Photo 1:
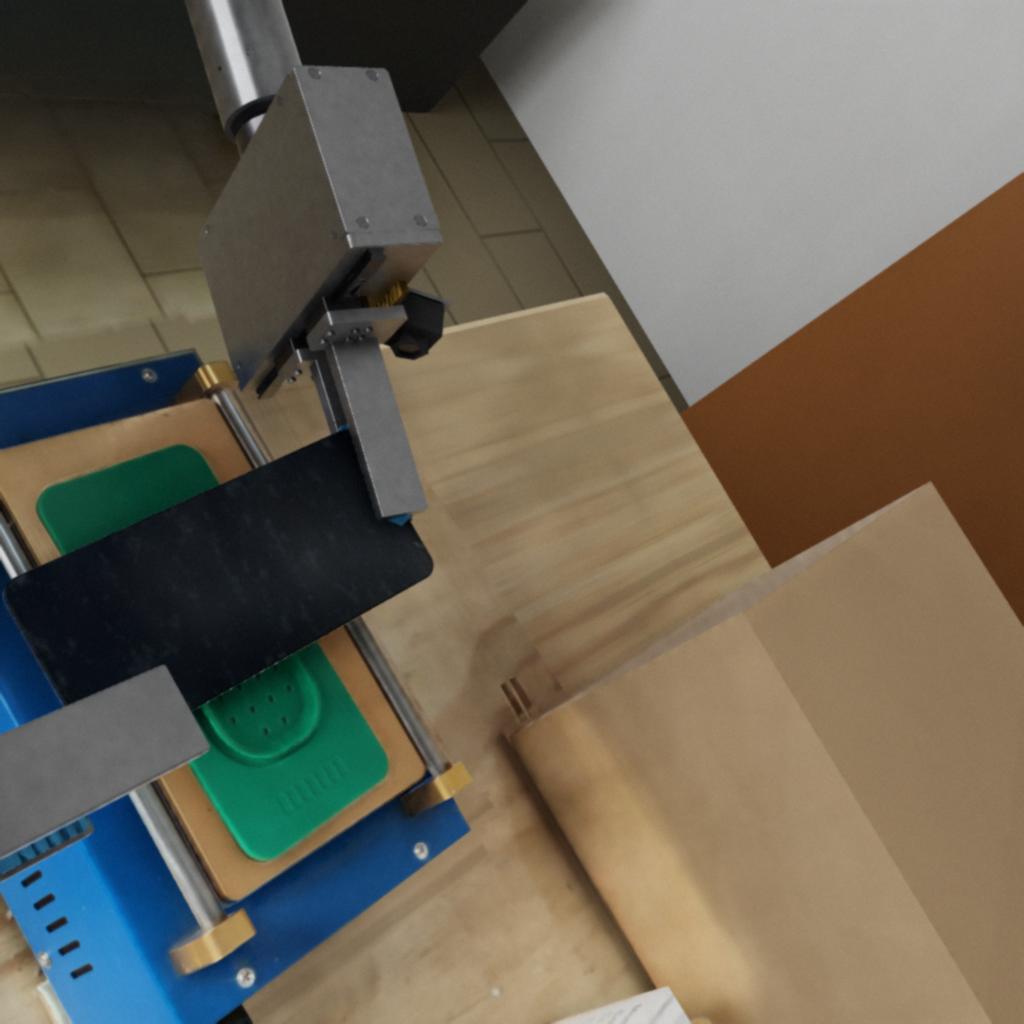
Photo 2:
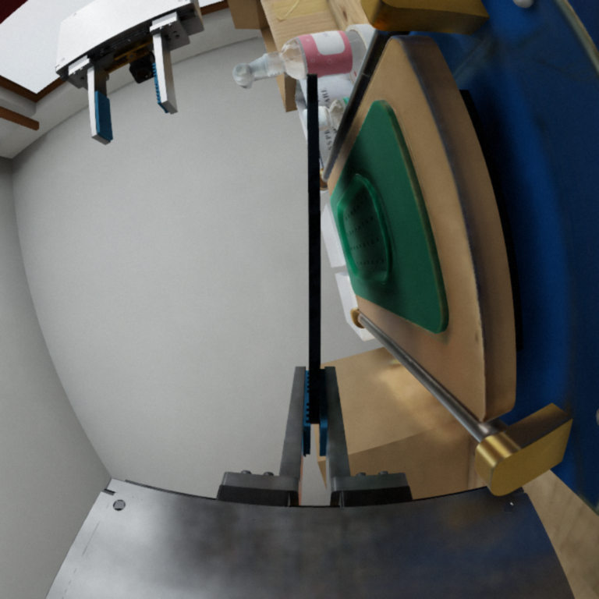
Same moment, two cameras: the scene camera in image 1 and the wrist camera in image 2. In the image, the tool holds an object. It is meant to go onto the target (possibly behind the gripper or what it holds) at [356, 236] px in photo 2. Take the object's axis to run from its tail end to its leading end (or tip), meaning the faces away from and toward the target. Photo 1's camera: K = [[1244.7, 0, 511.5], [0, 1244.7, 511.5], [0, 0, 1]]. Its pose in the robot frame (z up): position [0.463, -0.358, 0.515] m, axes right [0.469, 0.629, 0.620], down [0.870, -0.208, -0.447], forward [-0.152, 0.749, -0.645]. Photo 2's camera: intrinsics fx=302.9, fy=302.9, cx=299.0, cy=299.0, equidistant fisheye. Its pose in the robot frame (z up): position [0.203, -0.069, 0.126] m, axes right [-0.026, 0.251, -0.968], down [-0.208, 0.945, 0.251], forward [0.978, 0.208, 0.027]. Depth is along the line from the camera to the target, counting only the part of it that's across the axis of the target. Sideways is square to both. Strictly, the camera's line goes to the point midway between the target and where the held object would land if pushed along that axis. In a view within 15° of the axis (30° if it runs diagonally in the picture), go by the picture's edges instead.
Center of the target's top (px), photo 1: (224,636)
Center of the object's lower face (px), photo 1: (235,580)
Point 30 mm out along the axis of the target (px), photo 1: (260,607)
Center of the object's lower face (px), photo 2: (319,246)
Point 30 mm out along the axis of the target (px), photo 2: (305,248)
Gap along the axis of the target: 23.6 mm
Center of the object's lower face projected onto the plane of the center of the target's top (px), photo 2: (362,236)
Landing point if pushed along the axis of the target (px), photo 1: (208,603)

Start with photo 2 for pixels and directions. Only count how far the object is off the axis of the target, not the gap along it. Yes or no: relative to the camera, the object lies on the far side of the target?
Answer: No

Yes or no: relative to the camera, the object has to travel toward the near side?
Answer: No

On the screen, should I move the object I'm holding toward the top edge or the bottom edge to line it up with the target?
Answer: top

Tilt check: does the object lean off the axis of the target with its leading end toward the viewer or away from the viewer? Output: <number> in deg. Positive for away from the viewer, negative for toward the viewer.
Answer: -3

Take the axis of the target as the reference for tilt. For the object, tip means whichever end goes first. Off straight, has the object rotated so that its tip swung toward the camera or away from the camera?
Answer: Toward the camera

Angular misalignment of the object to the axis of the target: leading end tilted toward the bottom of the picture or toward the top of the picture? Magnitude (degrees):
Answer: 14 degrees down

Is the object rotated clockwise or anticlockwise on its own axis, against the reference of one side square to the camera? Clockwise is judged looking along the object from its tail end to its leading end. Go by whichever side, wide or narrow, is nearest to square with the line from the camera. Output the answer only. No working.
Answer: Anticlockwise
